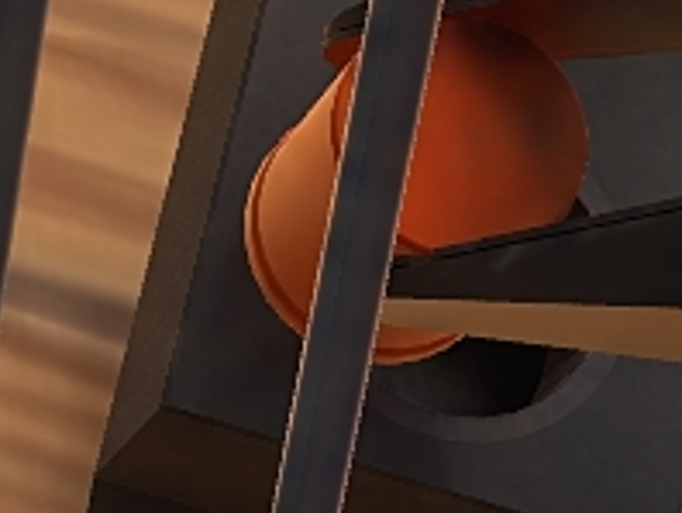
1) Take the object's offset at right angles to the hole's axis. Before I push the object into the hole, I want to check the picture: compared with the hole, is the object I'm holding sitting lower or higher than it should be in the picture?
higher
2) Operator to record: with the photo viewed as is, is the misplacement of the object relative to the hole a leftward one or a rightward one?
Leftward
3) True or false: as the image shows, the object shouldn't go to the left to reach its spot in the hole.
True
